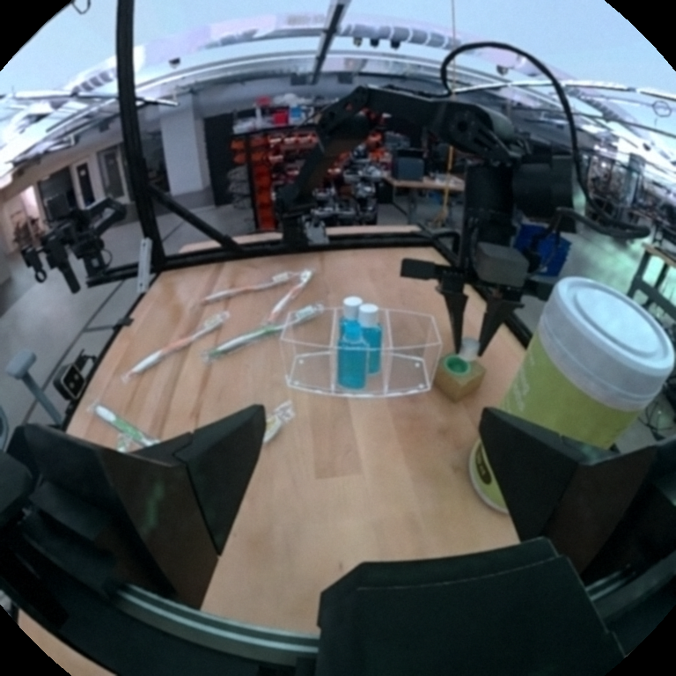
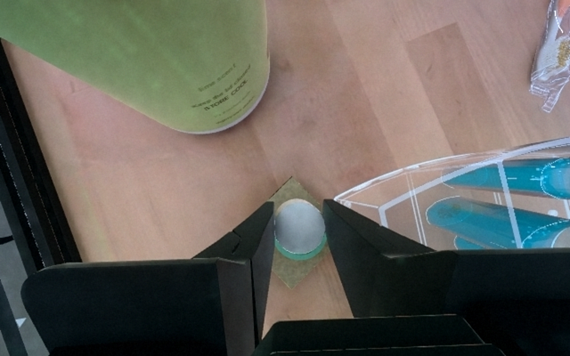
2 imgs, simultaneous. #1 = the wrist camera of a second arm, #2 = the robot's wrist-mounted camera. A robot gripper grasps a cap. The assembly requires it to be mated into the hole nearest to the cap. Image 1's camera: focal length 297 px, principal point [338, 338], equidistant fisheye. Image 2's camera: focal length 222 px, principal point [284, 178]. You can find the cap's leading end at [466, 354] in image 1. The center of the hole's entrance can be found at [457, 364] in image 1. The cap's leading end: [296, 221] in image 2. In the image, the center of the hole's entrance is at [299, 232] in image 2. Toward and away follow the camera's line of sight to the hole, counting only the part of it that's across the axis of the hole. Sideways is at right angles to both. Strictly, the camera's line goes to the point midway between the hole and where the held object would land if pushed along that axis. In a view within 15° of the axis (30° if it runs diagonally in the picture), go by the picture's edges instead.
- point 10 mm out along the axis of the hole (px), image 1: [459, 358]
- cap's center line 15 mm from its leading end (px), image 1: [470, 344]
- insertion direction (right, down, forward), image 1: [0.02, 0.78, 0.63]
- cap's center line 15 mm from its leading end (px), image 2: [299, 226]
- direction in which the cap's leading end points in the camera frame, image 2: [-0.02, 0.05, 1.00]
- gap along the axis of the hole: 28 mm
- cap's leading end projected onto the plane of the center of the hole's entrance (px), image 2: [293, 215]
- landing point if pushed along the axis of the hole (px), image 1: [460, 371]
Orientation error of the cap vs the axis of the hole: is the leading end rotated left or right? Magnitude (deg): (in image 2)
right, 0.2°
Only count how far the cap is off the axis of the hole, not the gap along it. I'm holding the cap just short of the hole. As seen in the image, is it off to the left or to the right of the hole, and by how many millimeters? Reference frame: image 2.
To the left, 4 mm
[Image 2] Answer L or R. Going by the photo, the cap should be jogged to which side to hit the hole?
R
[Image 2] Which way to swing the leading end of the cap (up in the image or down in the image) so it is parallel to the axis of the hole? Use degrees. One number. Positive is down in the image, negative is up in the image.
-0.2
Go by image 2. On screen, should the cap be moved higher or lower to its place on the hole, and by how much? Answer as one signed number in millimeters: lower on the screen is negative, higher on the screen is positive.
-11 mm
